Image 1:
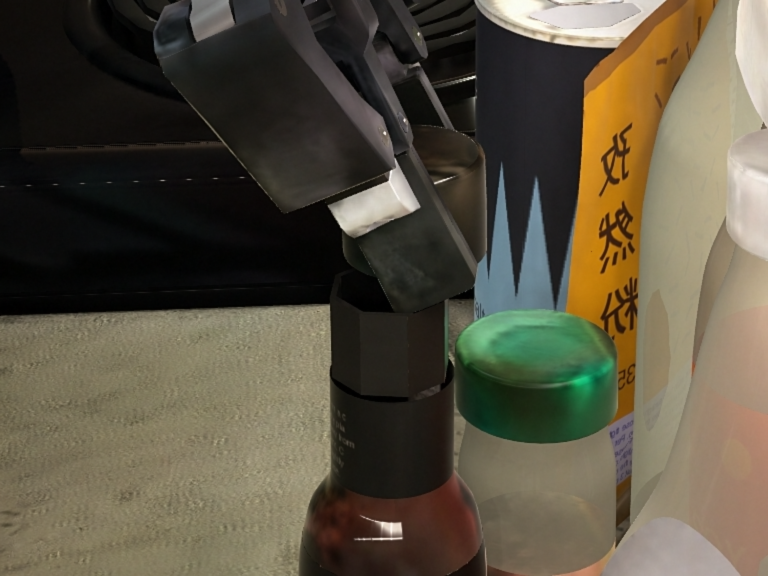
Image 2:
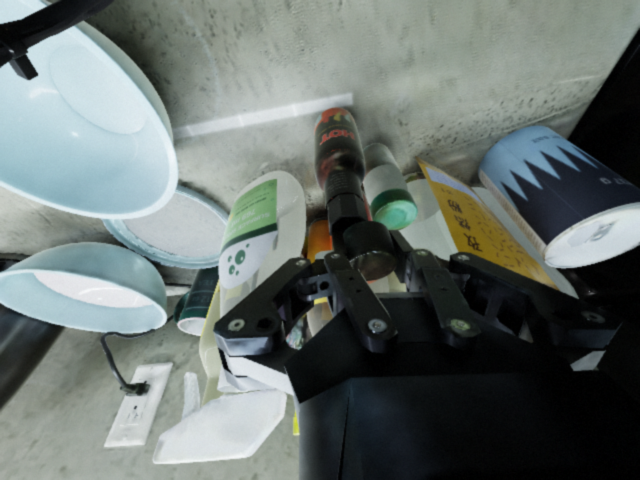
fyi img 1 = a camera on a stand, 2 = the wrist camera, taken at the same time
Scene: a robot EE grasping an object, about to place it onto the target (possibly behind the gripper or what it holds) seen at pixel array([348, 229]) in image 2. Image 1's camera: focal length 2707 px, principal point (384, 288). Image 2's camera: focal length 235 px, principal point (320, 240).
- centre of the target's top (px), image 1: (389, 288)
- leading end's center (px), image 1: (415, 249)
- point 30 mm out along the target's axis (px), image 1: (387, 173)
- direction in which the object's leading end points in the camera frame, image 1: [0.03, 0.88, 0.47]
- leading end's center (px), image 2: (364, 238)
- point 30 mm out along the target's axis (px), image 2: (354, 264)
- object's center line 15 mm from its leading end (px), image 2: (368, 254)
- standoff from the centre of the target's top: 4.5 mm
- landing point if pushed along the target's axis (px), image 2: (363, 233)
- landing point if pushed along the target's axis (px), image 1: (415, 266)
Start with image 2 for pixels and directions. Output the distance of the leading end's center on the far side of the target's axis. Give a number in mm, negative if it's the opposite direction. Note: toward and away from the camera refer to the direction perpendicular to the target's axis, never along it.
7.4
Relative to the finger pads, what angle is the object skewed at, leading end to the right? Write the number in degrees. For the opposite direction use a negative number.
-1
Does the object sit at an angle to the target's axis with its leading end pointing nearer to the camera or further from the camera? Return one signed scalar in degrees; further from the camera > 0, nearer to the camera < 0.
1
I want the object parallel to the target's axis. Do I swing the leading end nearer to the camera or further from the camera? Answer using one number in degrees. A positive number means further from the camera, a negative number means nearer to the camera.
-1
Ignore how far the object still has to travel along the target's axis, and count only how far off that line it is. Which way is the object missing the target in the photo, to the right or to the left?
It's missing it to the right.
